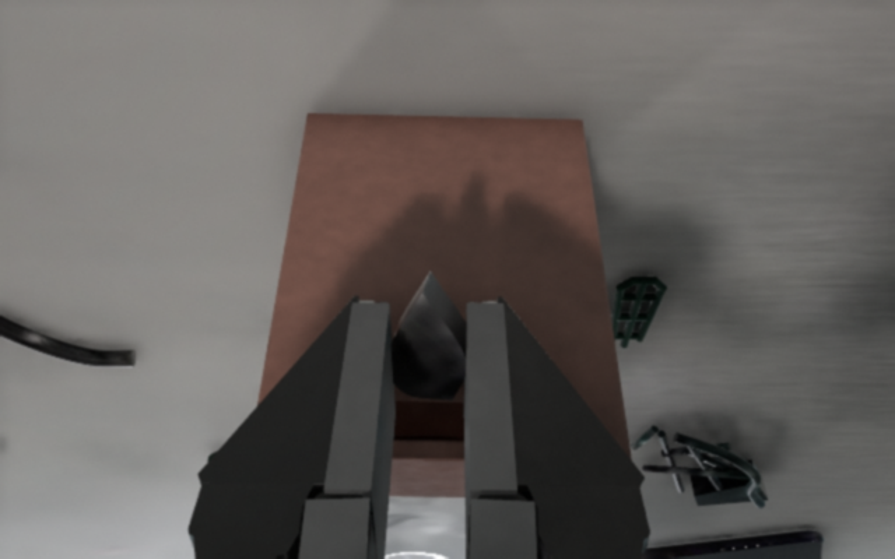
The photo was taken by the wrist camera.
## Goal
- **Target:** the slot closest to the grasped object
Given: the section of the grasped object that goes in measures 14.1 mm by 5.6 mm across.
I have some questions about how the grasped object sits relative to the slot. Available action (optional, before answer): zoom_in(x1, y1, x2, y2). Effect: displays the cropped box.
zoom_in(310, 240, 540, 470)
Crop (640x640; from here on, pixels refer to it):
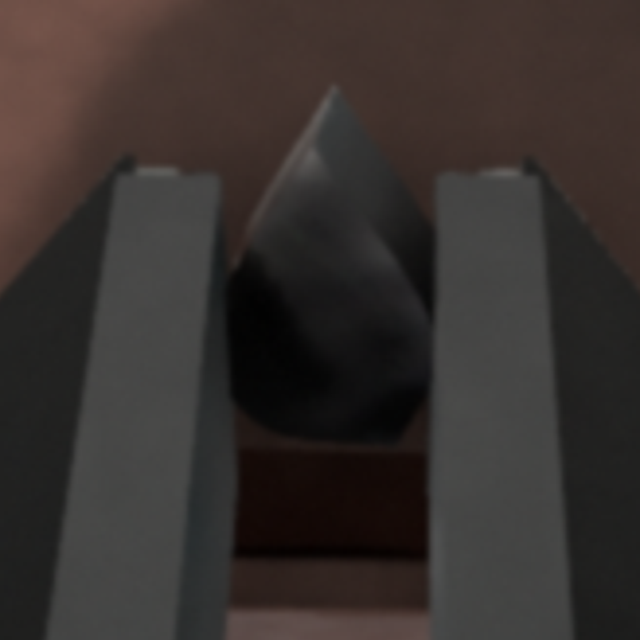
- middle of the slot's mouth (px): (322, 504)
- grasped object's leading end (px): (330, 412)
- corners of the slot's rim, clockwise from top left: (203, 448), (444, 452), (445, 561), (197, 557)
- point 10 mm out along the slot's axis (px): (323, 433)
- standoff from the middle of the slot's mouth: 12.0 mm
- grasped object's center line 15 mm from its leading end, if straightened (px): (331, 287)
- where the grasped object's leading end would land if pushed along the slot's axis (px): (329, 498)

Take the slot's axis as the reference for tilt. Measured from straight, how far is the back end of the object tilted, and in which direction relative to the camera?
12°, away from the camera

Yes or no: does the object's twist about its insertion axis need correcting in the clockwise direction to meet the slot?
No

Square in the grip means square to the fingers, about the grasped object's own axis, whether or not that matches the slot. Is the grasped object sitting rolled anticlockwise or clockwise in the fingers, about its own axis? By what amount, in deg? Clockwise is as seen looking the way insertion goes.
11 degrees clockwise
